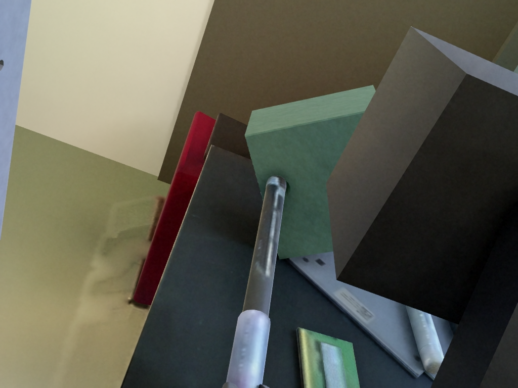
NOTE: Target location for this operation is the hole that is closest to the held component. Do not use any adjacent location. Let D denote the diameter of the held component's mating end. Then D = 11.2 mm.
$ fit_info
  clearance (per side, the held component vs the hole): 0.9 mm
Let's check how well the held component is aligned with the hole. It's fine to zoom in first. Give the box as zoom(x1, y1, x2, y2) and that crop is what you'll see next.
zoom(230, 130, 330, 230)
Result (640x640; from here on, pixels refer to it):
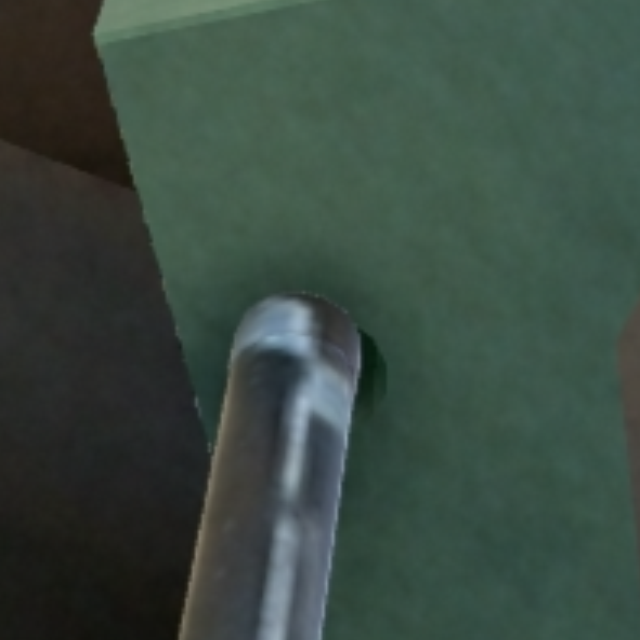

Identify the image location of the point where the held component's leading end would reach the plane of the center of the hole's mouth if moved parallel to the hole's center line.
(301, 322)

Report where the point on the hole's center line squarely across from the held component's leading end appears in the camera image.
(313, 395)

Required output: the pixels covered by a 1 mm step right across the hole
11.2

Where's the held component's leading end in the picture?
(299, 339)

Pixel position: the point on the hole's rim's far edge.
(308, 439)

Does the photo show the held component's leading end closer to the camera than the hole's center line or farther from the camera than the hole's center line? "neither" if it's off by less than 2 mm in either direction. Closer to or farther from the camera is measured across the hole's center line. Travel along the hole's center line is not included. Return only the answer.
Closer

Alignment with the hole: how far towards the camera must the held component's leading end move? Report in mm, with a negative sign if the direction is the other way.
-5.4

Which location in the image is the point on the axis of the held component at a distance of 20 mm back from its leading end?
(276, 479)

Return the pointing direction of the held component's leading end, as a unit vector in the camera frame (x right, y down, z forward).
[0.12, -0.60, 0.79]

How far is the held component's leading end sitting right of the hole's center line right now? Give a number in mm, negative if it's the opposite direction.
-1.8

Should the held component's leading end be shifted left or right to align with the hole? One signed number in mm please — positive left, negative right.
-1.8

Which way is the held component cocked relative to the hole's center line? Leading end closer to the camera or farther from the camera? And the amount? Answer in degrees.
8° closer

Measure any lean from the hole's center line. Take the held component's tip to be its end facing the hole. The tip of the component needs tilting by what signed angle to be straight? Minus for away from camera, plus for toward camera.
-8°

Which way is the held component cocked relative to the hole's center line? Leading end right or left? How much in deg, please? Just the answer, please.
2° right
